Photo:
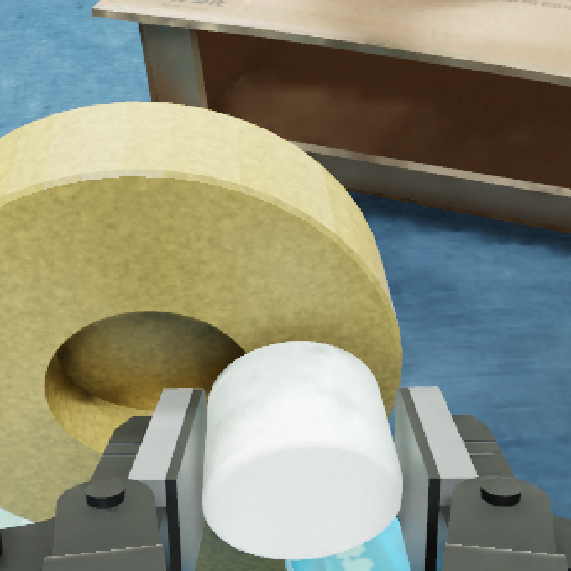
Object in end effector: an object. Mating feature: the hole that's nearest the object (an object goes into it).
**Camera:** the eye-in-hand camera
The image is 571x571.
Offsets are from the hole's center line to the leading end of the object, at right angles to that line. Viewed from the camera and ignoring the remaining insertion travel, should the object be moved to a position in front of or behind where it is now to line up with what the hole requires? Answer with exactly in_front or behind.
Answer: in_front
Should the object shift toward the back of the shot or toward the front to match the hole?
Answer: Toward the front
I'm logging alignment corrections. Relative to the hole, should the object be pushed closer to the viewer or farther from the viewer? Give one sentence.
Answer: It should be pushed closer to the viewer.
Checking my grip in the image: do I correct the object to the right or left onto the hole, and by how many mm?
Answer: Left, 25.4 mm
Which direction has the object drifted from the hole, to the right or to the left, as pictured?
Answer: It has drifted to the right.
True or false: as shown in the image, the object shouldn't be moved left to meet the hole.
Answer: False
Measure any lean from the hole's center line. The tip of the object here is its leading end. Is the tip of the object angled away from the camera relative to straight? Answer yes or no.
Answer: no
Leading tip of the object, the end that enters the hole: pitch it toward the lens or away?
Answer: Away
